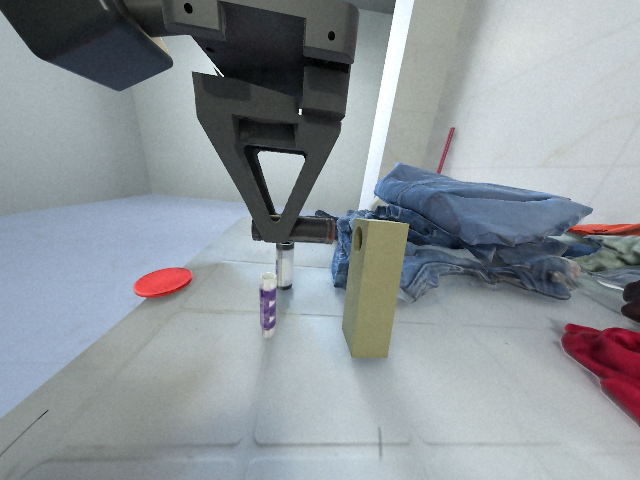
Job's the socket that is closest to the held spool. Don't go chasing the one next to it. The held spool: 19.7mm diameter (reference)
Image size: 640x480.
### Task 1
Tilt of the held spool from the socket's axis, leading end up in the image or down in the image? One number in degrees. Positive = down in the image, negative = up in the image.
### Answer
-1.1
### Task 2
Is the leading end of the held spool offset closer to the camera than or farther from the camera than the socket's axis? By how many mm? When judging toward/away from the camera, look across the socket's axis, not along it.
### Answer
Can't tell exactly from this view: somewhere between 2 mm closer and 9 mm farther. I'd look again from closer, or from another side.
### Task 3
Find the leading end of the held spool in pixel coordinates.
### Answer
(332, 231)
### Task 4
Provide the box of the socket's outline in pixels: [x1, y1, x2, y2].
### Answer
[353, 226, 362, 252]
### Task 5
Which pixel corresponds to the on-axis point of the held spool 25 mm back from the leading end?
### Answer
(299, 229)
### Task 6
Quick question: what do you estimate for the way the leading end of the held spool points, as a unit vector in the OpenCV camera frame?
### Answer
[0.99, 0.05, 0.13]
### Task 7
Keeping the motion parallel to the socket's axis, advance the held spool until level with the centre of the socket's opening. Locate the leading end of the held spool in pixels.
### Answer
(358, 233)
